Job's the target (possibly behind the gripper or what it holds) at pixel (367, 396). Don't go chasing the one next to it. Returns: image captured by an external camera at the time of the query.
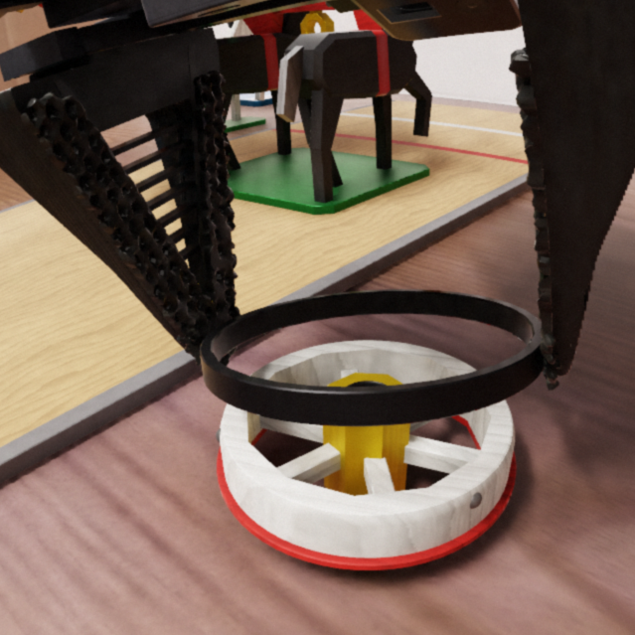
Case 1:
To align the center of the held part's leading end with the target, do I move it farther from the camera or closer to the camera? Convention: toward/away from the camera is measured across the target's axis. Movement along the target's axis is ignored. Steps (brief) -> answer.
Bottom at (373, 355), target at (367, 396)
Gap along the axis ≈ 9.2 mm
Pushed straight on, it lands at (372, 391)
Its miss has a component of 5.1 px farther from the camera
Scale that way ≈ 2.57 px/mm
Offset = 5.1 / 2.57 = 2.0 mm
Answer: Closer

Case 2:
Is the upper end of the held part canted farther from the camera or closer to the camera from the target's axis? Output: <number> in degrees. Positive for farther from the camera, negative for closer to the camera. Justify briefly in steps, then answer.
If it were straight, the held part would be seen about 60° from end-on
It's seen about 72° from end-on
Its upper end leans 72 - 60 = 12° farther from the camera, so its bottom points closer to the camera
Answer: 12

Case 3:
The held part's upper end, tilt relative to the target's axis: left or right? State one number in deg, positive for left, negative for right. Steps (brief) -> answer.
Bottom at (373, 355)
10 mm back along its center line: (370, 309)
If it were straight, that would be at (373, 312)
The difference has a component of 2.7 px left
At about 4.85 px/mm, that's 2.7 / 4.85 = 0.6 mm
Its upper end leans asin(0.6 / 10) = 3° that way, so its bottom points right
Answer: 3

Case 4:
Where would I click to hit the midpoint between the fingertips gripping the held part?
(375, 360)

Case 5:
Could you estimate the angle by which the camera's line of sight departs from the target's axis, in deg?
56
